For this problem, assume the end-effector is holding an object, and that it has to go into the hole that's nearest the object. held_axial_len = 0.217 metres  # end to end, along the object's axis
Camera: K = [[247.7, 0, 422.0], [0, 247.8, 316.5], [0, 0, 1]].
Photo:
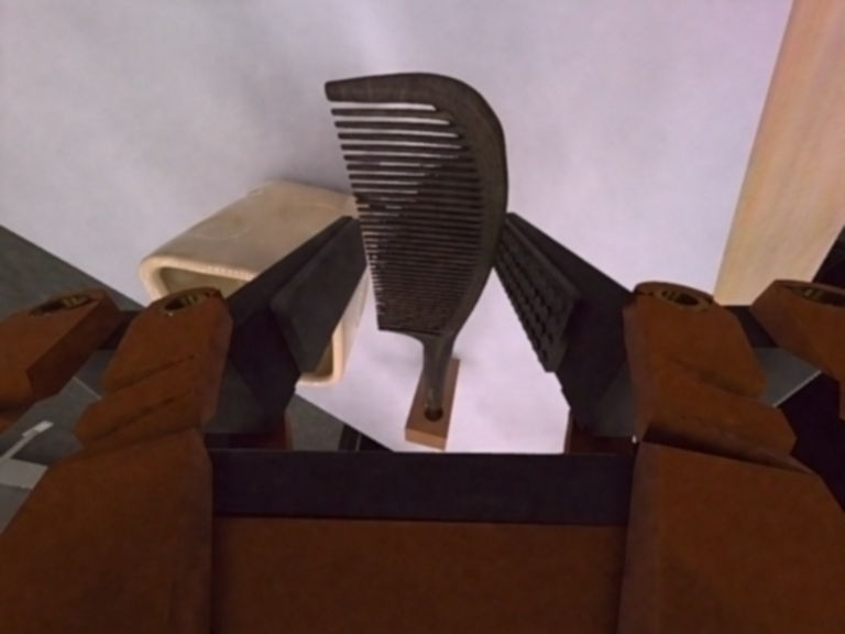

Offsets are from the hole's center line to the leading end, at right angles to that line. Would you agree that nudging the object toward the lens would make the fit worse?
Yes
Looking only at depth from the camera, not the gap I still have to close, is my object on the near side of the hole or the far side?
It's on the near side.
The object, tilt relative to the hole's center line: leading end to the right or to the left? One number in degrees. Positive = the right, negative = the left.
-1
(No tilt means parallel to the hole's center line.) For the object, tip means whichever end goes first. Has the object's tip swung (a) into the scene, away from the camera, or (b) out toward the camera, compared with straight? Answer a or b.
a
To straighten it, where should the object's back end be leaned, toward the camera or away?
It should be leaned away from the camera.
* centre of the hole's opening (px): [433, 412]
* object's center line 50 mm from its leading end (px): [435, 376]
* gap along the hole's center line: 25.9 mm
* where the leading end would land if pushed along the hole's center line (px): [431, 414]
